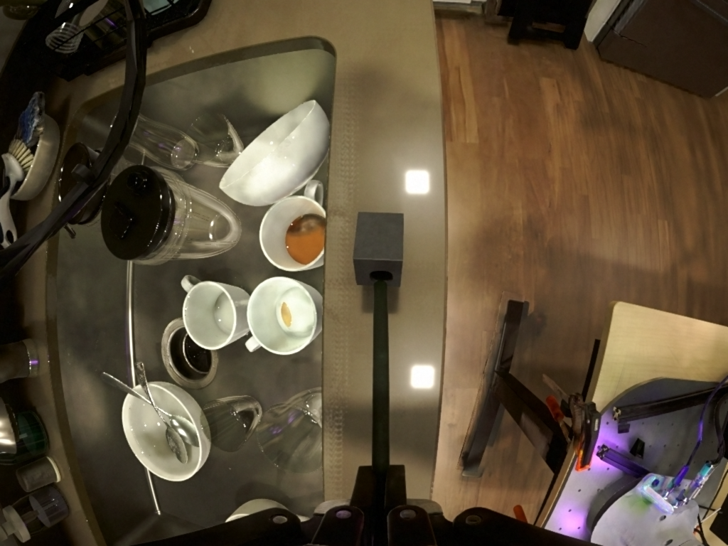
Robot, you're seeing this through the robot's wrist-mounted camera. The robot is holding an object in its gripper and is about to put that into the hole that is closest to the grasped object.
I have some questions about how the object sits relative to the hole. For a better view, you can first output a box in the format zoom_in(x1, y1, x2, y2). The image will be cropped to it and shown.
zoom_in(320, 240, 420, 340)
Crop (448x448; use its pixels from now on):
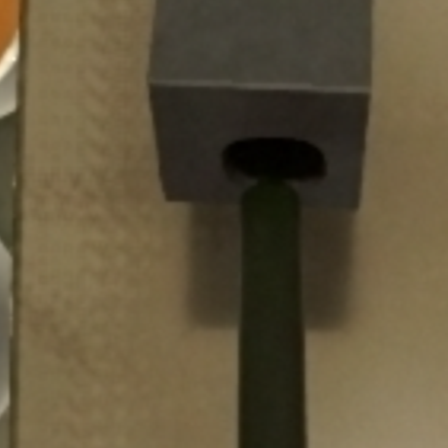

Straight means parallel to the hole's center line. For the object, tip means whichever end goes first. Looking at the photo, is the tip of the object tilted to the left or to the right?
To the left.

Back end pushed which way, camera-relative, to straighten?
Away from the camera.

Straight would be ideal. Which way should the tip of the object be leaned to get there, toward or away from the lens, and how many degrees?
Toward the lens, 11.8°

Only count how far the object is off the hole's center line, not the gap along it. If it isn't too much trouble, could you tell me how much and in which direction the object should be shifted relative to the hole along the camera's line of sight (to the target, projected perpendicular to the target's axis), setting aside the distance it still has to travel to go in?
3.0 mm toward the camera

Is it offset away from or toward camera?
Away
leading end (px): [270, 197]
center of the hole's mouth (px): [273, 165]
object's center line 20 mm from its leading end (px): [271, 328]
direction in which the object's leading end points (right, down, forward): [0.02, -0.73, 0.68]
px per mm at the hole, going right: 8.0
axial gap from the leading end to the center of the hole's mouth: 2.9 mm
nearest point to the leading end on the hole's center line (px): [272, 185]
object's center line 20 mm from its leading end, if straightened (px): [261, 345]
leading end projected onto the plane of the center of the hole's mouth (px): [271, 177]
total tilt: 12.2°
